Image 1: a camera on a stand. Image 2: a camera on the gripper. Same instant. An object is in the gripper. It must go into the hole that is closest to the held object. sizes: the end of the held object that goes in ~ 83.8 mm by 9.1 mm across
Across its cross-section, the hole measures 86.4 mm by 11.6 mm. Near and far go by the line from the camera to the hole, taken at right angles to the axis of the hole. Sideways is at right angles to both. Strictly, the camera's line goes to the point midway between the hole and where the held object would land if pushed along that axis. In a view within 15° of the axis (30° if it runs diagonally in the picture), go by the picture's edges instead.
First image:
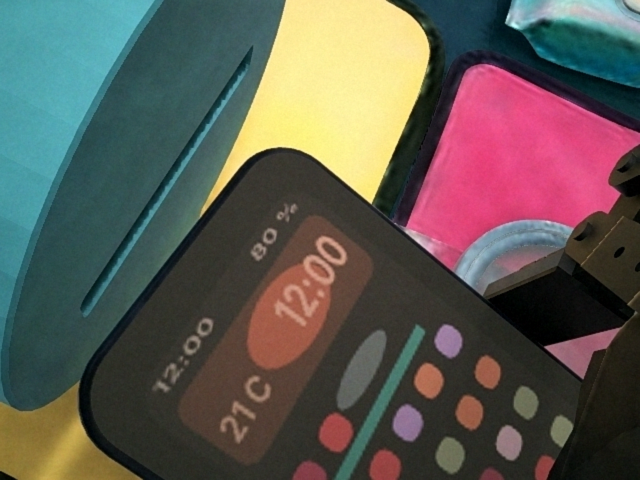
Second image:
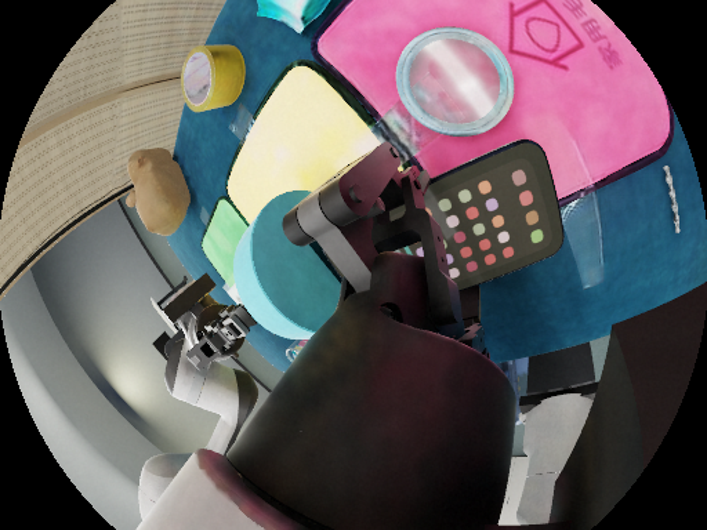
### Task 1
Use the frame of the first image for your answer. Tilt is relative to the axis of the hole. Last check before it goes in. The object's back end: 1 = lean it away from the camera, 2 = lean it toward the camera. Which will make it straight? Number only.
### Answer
2

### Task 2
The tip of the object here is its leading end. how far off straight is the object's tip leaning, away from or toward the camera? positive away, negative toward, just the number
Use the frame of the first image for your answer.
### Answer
-9.5°

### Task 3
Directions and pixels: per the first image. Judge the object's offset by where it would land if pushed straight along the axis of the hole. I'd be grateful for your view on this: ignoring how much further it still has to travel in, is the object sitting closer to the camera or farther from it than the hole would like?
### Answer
closer

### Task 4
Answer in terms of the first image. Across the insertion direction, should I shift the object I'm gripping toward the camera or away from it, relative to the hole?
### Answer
I should shift it away from the camera.

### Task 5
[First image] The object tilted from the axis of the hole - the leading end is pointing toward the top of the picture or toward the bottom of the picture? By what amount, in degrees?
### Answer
10.4 degrees up

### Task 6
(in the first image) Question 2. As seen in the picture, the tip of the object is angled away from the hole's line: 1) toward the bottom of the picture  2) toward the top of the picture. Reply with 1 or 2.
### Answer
2

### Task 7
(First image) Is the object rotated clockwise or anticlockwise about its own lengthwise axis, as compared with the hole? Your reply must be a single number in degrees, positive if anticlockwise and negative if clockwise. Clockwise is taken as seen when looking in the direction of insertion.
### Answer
0.9

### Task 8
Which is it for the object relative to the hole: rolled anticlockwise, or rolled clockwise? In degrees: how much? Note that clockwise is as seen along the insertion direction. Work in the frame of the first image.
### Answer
0.9 degrees anticlockwise
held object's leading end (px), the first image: [171, 253]
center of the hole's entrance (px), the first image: [176, 169]
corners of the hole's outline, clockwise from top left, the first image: [254, 41], [249, 67], [85, 319], [78, 306]
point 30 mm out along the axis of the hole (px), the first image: [280, 222]
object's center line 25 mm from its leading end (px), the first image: [258, 318]
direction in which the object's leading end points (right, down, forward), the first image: [-0.77, -0.61, -0.18]
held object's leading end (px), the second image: [345, 280]
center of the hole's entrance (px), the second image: [325, 256]
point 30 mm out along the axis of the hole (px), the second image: [347, 243]
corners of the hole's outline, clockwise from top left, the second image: [289, 220], [297, 214], [358, 289], [352, 297]
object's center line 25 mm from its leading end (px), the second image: [370, 270]
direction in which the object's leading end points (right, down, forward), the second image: [-0.80, 0.35, 0.49]
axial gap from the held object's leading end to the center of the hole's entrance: 12.0 mm
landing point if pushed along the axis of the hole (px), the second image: [336, 284]
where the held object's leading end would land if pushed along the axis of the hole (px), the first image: [124, 229]
